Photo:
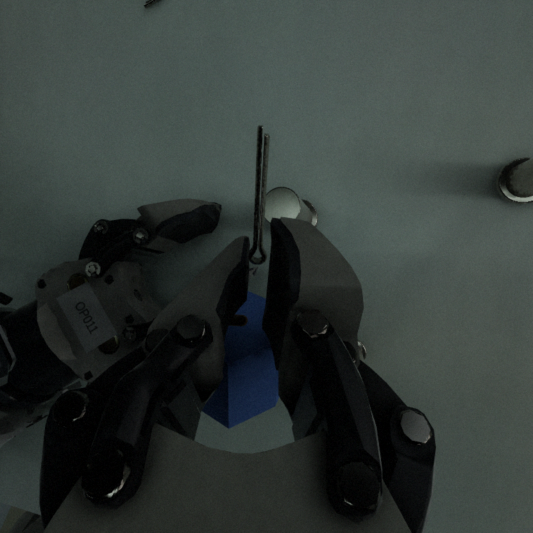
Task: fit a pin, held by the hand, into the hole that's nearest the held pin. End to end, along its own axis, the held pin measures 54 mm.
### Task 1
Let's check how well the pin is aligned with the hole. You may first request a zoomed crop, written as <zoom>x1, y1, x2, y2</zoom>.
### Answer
<zoom>170, 180, 350, 360</zoom>
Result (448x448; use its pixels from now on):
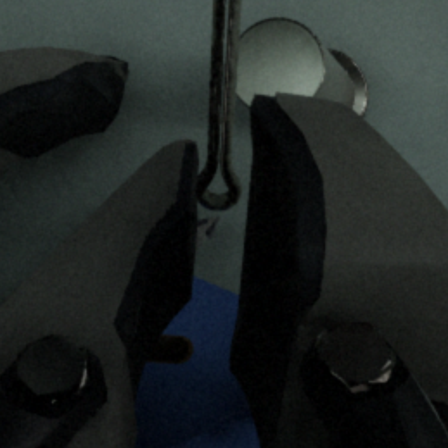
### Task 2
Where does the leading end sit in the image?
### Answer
(216, 208)
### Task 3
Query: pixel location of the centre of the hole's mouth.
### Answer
(160, 348)
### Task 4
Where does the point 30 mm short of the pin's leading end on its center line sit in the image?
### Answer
(225, 42)
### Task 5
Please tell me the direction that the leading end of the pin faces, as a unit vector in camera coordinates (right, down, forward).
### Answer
[-0.06, 0.79, 0.60]
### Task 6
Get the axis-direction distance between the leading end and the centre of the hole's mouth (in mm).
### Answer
32 mm
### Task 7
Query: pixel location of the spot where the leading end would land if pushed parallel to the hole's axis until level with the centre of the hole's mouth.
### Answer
(210, 349)
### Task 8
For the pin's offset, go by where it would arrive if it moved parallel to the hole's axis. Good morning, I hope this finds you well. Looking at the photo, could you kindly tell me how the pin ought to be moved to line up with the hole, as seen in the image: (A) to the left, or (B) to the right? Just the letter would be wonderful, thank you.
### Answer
A
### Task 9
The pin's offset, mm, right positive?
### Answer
9 mm
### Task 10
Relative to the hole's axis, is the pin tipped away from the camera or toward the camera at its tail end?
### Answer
Toward
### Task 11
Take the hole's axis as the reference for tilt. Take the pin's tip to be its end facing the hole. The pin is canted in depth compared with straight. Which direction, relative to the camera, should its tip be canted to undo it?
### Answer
Toward the camera
